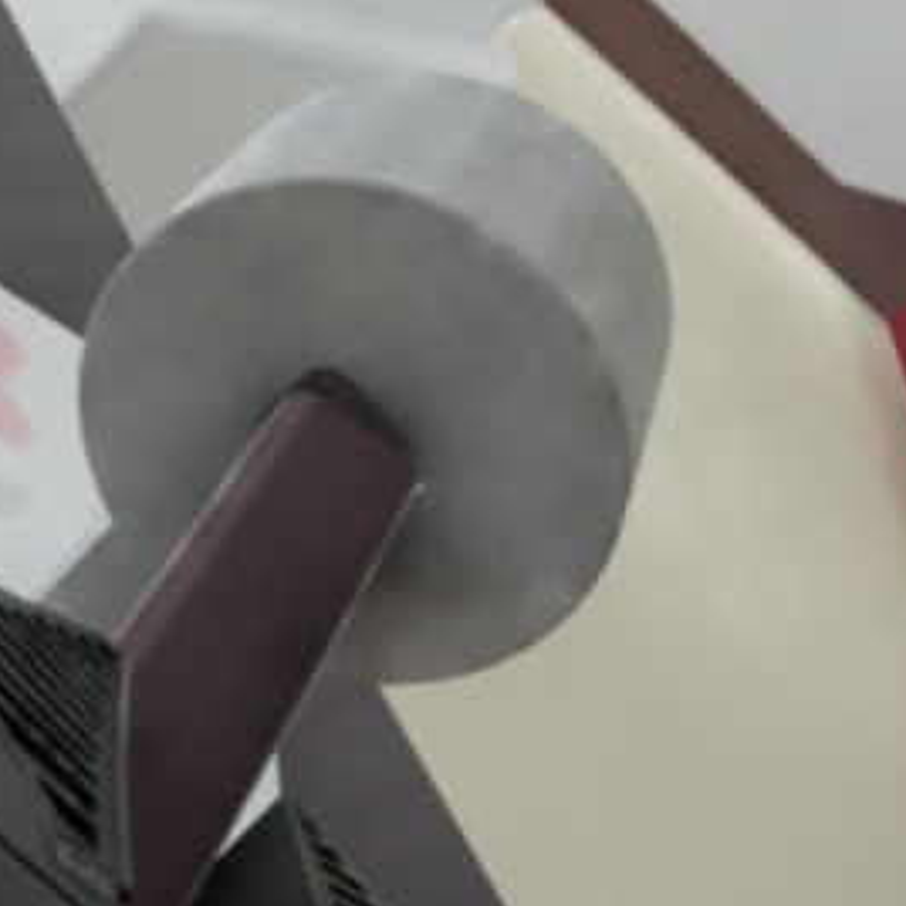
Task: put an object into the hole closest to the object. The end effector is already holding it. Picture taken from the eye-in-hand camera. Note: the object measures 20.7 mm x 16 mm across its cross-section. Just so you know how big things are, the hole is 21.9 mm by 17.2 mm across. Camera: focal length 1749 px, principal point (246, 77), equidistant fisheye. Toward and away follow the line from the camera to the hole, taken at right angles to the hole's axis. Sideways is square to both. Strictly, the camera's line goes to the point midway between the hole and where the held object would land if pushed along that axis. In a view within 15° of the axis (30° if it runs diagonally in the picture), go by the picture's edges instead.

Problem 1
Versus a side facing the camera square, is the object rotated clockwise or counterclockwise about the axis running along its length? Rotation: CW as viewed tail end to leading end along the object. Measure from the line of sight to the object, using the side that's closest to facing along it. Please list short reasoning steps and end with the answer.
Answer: Across its leading end, its midline runs from (267, 420) to (397, 512)
Square to the camera, that would run from (264, 425) to (401, 507)
So it's rolled about 6° clockwise
=> Clockwise
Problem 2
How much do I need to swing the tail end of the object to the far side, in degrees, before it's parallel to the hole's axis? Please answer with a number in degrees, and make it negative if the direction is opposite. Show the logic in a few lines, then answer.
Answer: If it were straight, the object would be seen about 33° from end-on
It's seen about 38° from end-on
Its tail end leans 38 - 33 = 5° to the far side, so its leading end points to the near side
=> -5
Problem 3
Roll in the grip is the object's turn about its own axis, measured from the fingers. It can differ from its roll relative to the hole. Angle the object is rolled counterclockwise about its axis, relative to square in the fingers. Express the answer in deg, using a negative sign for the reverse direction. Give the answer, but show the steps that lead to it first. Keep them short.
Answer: Across its leading end, its midline runs from (267, 420) to (397, 512)
Square in the fingers, that would run from (274, 412) to (389, 519)
So it's rolled about 9° counterclockwise
=> +9
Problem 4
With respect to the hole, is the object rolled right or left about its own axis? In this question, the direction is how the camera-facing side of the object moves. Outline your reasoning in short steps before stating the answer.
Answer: Across its leading end, its midline runs from (267, 420) to (397, 512)
Matched to the hole, that would run from (276, 411) to (388, 520)
So it's rolled about 11° left
=> Left
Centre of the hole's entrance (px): (341, 450)
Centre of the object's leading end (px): (332, 466)
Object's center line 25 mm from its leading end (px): (264, 577)
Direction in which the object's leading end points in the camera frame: [0.36, -0.34, 0.87]
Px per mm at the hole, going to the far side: 6.4
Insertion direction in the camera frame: [0.33, -0.27, 0.90]
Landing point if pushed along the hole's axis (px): (345, 446)
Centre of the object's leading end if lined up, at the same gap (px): (328, 469)
